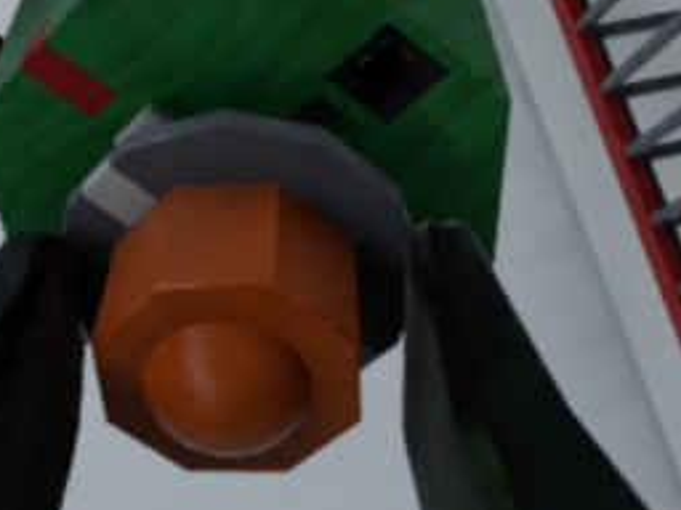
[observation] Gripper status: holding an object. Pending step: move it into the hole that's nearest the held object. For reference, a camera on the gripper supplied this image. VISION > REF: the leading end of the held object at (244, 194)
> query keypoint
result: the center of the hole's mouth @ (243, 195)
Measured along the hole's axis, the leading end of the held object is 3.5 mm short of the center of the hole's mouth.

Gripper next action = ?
Swing the object's rear end 5° away from the camera, pivoting on its leading end. Shift the object 3.3 mm away from the camera. Then guide it straight in.
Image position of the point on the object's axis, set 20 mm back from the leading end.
(234, 303)
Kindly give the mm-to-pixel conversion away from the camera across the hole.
5.8
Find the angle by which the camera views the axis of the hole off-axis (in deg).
41
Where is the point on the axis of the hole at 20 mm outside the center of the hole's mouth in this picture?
(237, 311)
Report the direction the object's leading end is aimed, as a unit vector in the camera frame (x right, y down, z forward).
[0.08, -0.53, 0.84]
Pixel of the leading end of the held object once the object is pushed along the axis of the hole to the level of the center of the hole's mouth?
(245, 176)
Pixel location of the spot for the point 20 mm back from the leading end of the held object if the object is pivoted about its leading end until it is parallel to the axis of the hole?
(239, 315)
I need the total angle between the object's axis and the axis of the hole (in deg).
5
